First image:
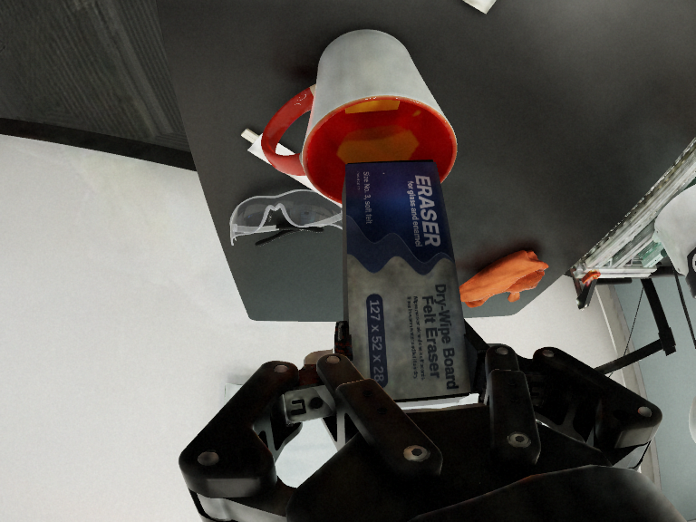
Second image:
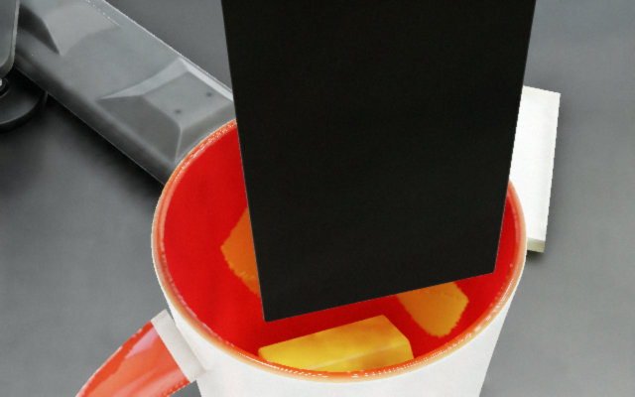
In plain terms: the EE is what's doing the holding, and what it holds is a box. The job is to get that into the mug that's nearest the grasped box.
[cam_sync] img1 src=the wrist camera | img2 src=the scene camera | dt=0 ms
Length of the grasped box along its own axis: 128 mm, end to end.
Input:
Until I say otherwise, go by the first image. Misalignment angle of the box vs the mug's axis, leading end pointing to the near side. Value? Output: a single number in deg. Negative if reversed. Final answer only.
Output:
2

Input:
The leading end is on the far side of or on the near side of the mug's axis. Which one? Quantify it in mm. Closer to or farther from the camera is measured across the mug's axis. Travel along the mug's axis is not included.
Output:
11.8 mm to the far side

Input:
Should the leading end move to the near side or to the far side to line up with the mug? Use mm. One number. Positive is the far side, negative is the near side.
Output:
-11.8

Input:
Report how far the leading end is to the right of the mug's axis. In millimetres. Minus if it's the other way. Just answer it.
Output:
1.5
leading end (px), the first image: (386, 176)
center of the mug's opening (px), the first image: (380, 161)
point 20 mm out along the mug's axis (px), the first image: (384, 186)
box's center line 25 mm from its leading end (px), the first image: (391, 210)
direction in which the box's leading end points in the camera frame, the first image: [-0.05, -0.88, 0.48]
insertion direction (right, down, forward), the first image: [-0.05, -0.86, 0.51]
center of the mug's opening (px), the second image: (338, 221)
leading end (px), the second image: (364, 249)
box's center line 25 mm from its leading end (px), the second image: (367, 180)
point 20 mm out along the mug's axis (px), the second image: (337, 164)
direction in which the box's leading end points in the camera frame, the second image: [0.01, 0.63, 0.77]
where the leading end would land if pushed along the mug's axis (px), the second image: (364, 254)
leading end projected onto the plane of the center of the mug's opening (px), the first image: (385, 174)

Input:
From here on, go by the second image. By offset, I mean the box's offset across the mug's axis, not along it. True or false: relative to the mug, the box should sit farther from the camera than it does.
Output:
True

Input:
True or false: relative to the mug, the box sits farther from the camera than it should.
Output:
False
